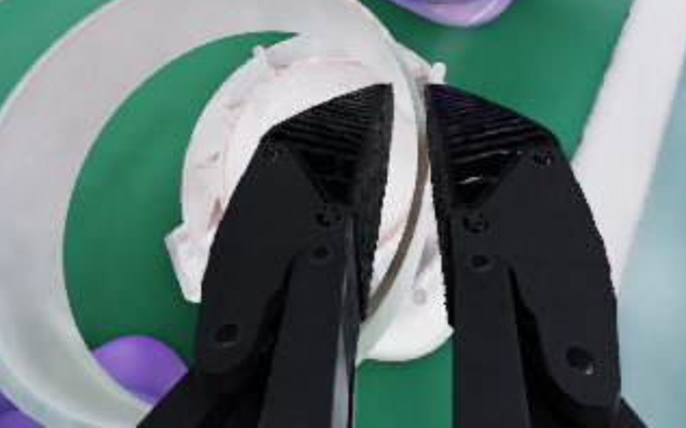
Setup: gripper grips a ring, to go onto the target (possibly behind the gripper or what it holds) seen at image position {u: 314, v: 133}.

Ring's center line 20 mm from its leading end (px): (231, 165)
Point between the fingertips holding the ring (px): (408, 95)
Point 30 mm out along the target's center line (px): (297, 101)
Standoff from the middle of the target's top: 16.7 mm
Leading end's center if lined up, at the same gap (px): (306, 116)
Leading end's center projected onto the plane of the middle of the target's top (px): (260, 194)

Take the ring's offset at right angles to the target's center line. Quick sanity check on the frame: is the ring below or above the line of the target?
Below

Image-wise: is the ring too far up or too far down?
Too far down

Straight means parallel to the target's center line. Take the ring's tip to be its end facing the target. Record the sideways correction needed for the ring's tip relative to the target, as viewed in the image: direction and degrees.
Right, 5°

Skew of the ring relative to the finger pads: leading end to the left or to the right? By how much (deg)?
5° left

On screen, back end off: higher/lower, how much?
Lower, 3°

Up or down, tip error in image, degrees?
Up 3°
